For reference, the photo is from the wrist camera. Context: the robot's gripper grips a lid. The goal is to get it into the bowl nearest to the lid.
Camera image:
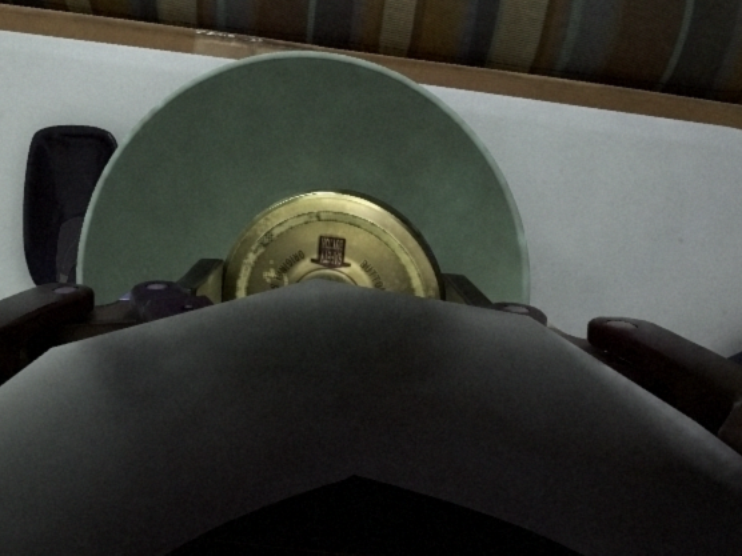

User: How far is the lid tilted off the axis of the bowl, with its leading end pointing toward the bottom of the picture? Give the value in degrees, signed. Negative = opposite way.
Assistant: -11
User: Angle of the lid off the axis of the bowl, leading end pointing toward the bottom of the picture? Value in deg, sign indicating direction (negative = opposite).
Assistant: -11
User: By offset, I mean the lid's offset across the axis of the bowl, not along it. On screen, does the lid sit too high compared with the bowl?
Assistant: No
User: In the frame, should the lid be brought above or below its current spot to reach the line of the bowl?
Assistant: Above
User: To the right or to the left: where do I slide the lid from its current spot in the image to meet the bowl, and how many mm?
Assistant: To the left, 12.9 mm
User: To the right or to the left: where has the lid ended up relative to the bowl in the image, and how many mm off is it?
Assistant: To the right, 12.9 mm
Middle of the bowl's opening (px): [292, 269]
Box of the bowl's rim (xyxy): [83, 57, 523, 504]
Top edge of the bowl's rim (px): [291, 56]
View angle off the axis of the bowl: 6°
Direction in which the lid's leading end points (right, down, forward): [0.20, -0.05, 0.98]
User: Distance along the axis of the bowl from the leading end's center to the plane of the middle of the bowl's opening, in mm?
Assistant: Can't tell exactly when looking along the axis: probably 0 to 14 mm. A side view would settle it.
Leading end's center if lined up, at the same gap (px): [289, 270]
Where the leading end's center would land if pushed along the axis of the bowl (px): [332, 294]
